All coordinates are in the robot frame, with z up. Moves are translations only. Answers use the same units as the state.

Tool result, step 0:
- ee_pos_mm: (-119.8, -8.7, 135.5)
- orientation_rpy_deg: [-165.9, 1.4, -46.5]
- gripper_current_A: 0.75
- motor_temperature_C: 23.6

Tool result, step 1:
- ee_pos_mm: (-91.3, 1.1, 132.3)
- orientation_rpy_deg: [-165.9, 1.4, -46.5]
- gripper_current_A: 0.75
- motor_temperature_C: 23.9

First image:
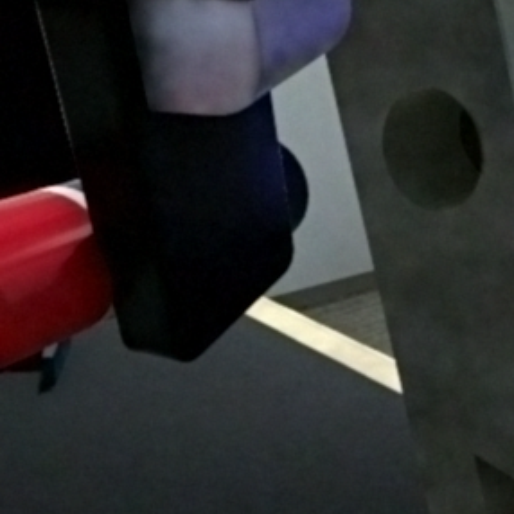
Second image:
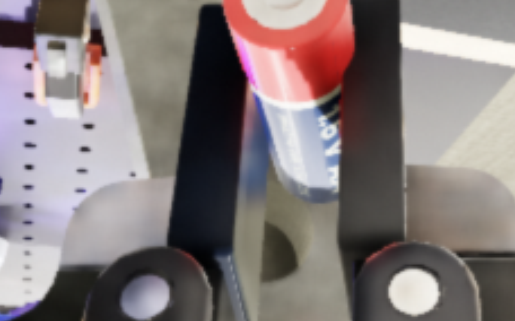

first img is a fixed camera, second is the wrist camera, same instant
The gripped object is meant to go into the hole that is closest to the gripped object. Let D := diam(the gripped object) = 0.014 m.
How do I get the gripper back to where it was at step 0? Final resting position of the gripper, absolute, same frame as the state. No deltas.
(-119.8, -8.7, 135.5)
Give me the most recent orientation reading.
[-165.9, 1.4, -46.5]
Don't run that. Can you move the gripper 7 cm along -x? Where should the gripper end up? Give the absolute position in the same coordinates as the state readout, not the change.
(-161.3, 1.1, 132.3)
